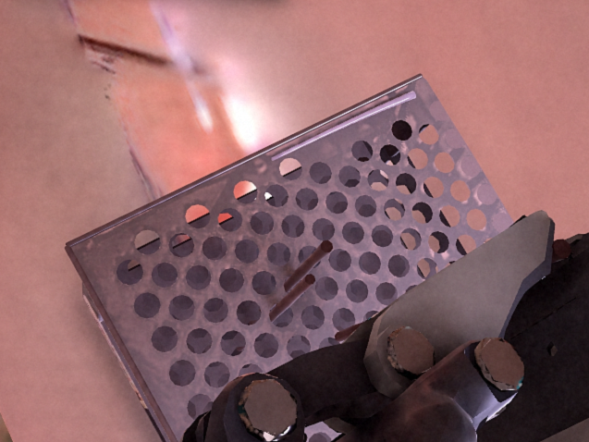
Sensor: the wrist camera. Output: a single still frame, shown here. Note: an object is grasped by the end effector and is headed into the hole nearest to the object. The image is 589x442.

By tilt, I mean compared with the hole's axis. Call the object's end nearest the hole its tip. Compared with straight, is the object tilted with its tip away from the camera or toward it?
It's tilted with its tip toward the camera.

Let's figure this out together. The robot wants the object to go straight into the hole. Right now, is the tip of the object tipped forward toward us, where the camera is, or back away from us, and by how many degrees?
Forward toward us, 2 degrees.

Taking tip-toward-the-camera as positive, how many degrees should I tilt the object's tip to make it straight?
-2 degrees

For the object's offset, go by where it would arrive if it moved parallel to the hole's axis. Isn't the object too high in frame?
Yes
